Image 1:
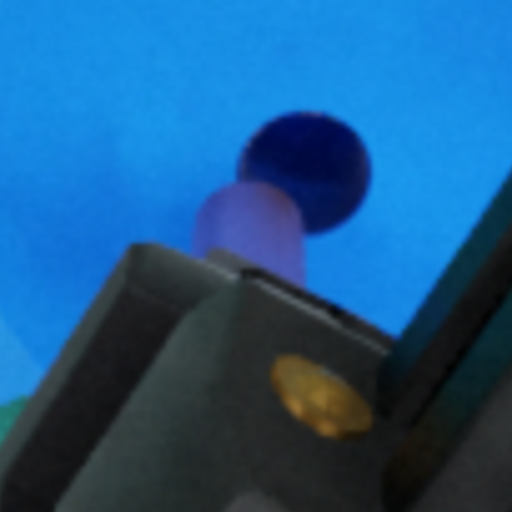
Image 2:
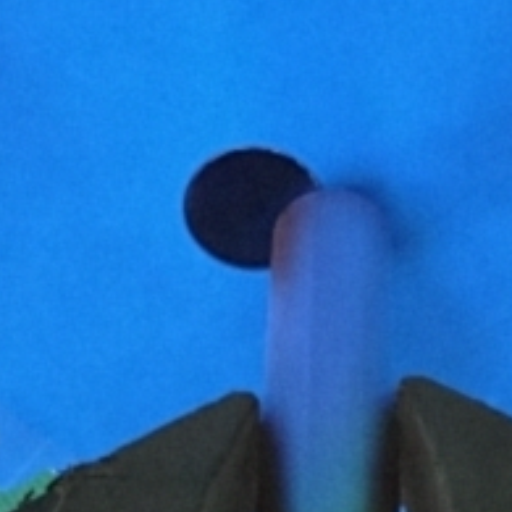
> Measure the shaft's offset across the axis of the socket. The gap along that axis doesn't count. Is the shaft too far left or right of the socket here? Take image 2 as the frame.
right
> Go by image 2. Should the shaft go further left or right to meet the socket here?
left
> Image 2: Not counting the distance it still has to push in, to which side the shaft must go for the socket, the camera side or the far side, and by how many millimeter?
To the camera side, 1.8 mm.
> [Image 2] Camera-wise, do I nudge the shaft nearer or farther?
nearer
